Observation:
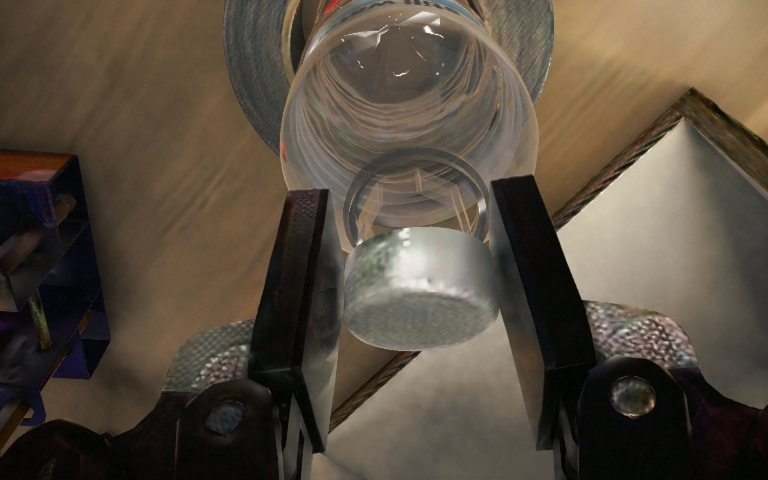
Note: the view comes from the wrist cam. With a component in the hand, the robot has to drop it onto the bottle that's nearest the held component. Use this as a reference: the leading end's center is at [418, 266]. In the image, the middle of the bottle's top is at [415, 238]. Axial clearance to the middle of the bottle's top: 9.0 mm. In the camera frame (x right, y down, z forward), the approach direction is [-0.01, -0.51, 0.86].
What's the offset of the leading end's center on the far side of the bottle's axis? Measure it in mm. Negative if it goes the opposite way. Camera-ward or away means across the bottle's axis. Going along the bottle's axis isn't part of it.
0

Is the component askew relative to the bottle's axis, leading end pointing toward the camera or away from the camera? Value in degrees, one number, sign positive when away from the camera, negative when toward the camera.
-29

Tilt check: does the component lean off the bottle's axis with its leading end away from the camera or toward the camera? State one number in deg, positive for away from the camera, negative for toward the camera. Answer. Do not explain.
-29

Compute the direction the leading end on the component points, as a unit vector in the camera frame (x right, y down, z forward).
[-0.05, -0.86, 0.51]

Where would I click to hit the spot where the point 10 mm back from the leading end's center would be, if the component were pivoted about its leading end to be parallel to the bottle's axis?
[421, 300]

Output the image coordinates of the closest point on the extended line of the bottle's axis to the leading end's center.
[417, 265]

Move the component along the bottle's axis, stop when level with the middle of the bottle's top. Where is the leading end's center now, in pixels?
[415, 239]
